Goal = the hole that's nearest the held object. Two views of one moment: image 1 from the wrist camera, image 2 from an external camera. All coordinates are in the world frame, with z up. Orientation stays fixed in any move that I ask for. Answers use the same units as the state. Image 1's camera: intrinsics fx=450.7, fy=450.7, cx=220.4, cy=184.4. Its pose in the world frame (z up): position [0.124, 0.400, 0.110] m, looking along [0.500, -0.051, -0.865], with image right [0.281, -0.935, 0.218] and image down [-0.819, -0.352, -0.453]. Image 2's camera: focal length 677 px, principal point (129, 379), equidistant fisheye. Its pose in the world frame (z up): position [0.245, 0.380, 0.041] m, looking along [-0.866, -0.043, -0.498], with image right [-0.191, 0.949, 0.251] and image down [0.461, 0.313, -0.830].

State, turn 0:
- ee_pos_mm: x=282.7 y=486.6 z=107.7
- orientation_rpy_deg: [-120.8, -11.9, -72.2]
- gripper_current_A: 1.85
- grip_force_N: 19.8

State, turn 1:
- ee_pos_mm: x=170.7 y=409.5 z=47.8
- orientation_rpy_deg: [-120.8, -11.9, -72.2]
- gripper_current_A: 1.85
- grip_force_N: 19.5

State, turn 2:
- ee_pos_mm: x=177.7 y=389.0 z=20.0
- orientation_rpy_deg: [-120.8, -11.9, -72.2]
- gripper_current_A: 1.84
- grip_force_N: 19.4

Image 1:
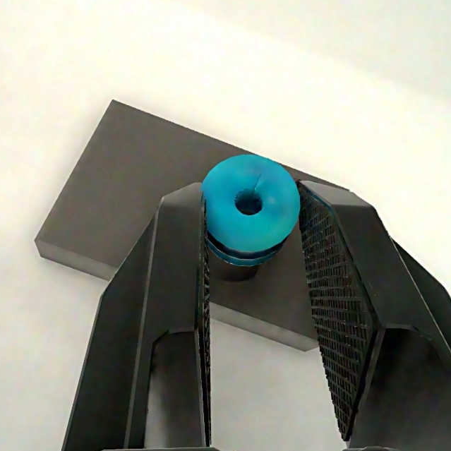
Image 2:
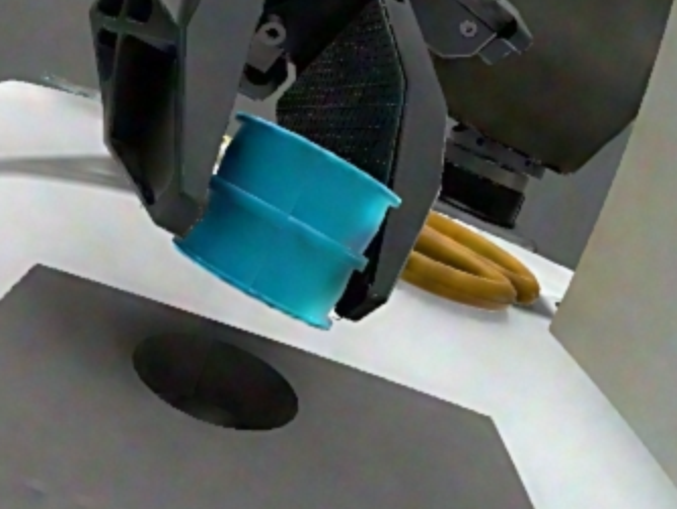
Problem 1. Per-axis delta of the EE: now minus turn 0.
x=-105.0 y=-97.6 z=-87.7
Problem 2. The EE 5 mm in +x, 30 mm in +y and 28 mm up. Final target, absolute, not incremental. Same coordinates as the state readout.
x=182.7 y=419.0 z=48.0
